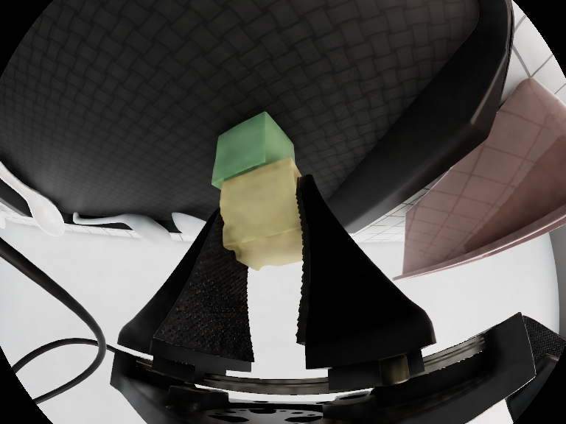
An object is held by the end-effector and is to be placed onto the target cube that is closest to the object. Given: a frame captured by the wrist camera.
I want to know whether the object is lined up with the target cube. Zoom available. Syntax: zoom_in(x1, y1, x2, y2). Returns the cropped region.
zoom_in(140, 100, 350, 310)
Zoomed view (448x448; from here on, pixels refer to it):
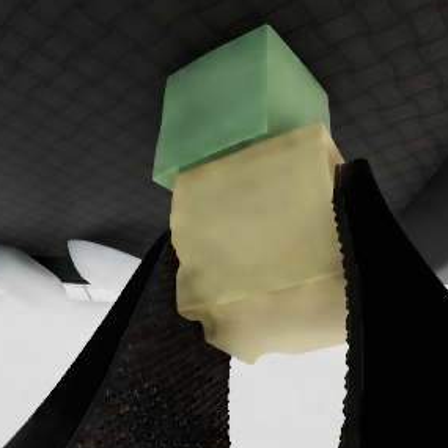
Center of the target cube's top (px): [246, 189]
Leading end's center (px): [277, 189]
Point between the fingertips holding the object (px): [279, 225]
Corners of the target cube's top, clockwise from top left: [149, 182], [268, 133], [338, 196], [232, 227]
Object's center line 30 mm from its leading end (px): [286, 307]
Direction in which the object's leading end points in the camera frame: [-0.09, -0.84, 0.54]
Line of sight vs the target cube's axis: 61°
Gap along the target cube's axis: 4.0 mm
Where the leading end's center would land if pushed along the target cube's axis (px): [277, 174]
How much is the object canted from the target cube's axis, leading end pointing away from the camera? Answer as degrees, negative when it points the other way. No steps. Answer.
10
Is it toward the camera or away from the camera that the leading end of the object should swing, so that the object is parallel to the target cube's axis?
Toward
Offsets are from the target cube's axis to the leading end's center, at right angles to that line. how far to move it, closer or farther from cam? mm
farther, 6.8 mm
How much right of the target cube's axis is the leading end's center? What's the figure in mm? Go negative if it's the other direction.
7.4
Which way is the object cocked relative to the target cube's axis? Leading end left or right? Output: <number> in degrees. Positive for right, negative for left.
-1
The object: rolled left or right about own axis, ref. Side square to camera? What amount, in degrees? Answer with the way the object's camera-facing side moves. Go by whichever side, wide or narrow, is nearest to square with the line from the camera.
Left, 22°
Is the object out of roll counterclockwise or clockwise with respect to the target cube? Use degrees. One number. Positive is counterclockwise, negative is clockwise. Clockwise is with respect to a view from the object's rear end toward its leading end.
-7
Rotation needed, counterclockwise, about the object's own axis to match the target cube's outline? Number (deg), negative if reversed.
7
